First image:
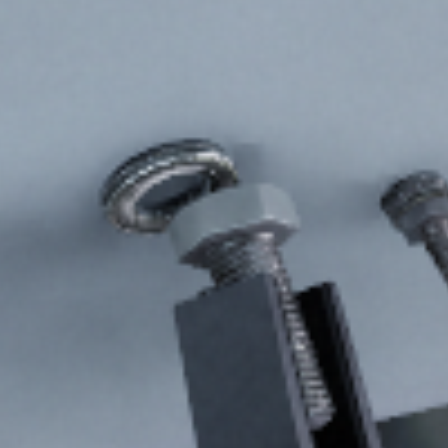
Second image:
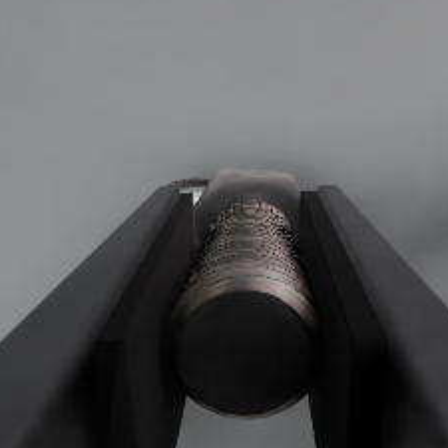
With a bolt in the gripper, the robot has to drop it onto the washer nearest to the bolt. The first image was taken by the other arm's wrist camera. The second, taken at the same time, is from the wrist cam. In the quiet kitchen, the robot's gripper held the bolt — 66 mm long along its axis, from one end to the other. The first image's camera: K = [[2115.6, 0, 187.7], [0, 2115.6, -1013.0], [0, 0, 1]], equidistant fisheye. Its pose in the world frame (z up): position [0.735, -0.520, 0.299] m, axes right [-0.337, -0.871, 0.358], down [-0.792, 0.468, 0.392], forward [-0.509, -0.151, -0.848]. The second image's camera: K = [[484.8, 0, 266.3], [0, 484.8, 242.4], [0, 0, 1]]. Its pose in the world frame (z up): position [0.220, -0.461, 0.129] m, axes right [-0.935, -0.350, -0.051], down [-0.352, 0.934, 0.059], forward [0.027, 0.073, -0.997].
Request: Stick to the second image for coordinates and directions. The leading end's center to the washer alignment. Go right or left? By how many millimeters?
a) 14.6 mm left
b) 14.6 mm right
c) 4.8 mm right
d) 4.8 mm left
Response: a
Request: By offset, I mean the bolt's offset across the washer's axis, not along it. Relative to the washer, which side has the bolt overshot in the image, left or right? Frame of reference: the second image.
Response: Right
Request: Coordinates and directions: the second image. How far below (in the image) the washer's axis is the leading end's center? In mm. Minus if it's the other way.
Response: -5.1
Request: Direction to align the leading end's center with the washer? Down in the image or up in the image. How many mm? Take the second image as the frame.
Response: Down, 5.1 mm
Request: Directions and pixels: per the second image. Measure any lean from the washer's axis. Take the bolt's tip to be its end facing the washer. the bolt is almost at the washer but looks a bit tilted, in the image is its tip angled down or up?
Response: its tip is angled up.
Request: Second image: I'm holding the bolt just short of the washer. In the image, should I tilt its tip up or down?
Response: Down
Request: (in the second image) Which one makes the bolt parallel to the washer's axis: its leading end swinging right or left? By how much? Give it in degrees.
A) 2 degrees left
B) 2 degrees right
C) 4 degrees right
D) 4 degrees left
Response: C
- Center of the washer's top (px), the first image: (173, 196)
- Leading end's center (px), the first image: (226, 207)
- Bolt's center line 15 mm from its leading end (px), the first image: (242, 256)
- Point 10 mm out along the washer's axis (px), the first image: (187, 225)
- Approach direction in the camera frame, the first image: [-0.36, -0.39, 0.85]
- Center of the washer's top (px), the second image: (195, 249)
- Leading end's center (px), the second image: (251, 230)
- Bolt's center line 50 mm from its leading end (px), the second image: (247, 304)
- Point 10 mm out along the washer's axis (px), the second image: (187, 252)
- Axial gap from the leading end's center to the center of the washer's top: 3.8 mm
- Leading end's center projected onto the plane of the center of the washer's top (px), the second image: (252, 229)
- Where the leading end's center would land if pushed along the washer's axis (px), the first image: (221, 196)
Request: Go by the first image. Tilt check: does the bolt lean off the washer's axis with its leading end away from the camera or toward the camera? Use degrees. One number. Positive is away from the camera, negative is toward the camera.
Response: -9
